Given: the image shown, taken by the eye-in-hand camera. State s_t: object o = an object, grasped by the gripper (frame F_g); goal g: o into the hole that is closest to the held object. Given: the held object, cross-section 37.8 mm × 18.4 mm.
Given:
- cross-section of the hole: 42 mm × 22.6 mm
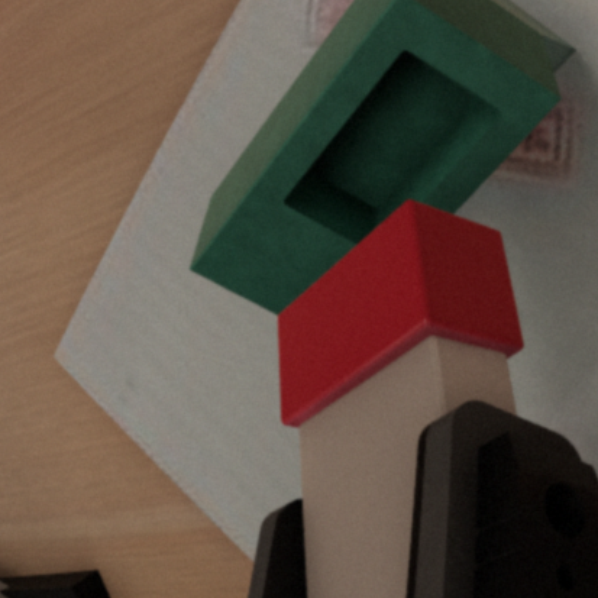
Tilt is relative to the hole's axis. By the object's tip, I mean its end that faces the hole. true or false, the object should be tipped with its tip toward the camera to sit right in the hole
false
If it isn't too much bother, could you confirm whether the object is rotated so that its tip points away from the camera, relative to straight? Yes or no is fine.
No
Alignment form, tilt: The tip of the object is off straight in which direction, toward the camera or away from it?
The tip is off straight by 16° toward the camera.
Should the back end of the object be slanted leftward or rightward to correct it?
It should be slanted leftward.
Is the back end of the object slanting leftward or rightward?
It slants rightward.
